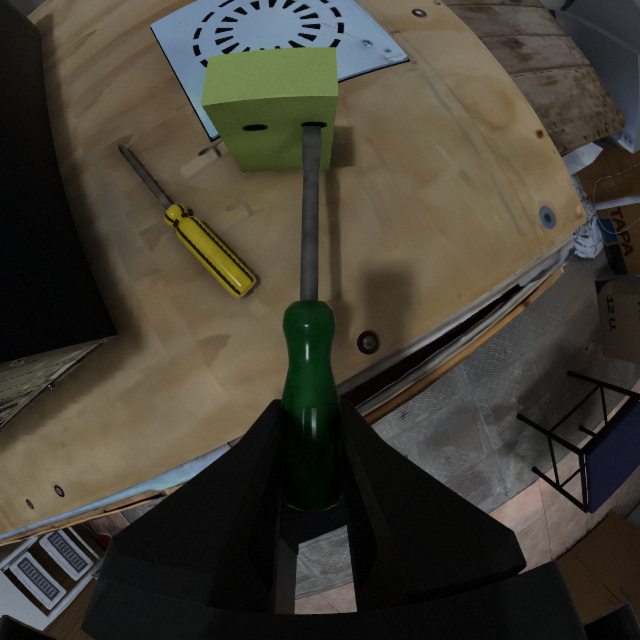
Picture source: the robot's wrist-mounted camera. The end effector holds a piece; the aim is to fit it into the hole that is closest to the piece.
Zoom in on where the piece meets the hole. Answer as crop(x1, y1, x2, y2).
crop(270, 100, 370, 200)
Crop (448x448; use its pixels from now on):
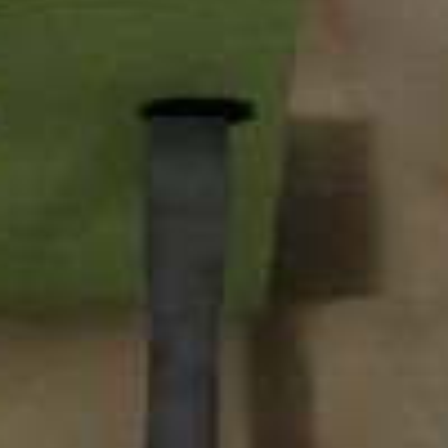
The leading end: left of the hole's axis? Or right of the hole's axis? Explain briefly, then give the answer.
Leading end at (188, 119), hole at (198, 111)
Gap along the axis ≈ 2.3 mm
Pushed straight in, it lands at (188, 100)
Its miss has a component of 9.4 px left
Scale that way ≈ 10.3 px/mm
Offset = 9.4 / 10.3 = 0.9 mm
So: left
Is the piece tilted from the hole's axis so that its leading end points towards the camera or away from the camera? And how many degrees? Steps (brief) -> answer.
If it were straight, the piece would be seen about 60° from end-on
It's seen about 47° from end-on
Its tail end leans 60 - 47 = 13° towards the camera, so its leading end points away from the camera
So: 13° away
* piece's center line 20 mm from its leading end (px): (188, 277)
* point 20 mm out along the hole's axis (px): (200, 288)
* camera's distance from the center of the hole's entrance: 14.8 cm
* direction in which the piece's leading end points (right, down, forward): [-0.01, -0.99, 0.14]
